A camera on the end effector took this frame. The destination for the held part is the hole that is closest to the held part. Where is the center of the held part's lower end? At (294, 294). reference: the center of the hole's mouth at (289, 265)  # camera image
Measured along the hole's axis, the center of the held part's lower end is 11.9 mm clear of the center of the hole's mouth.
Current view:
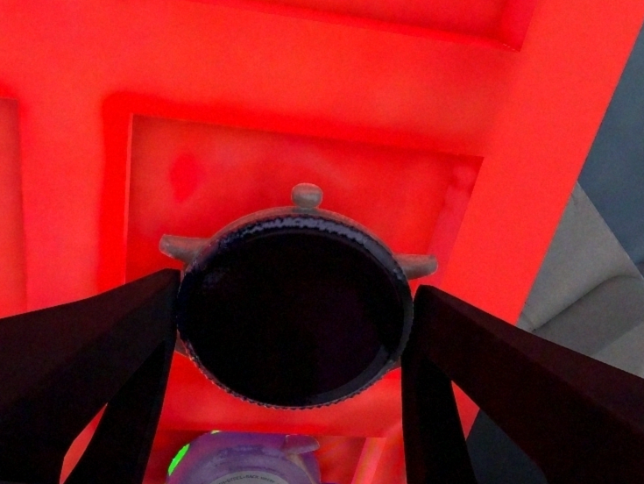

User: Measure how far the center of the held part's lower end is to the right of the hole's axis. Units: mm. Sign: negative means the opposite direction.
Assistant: -0.5
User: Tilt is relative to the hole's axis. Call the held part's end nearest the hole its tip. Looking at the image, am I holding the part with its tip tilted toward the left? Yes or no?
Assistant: No
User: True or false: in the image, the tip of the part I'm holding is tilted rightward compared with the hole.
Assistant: True
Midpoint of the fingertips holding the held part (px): (295, 307)
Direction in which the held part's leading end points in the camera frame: [0.01, -0.58, 0.81]
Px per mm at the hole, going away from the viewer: 4.2
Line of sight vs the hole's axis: 29.8°
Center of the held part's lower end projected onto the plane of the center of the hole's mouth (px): (286, 264)
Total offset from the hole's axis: 0.6 mm
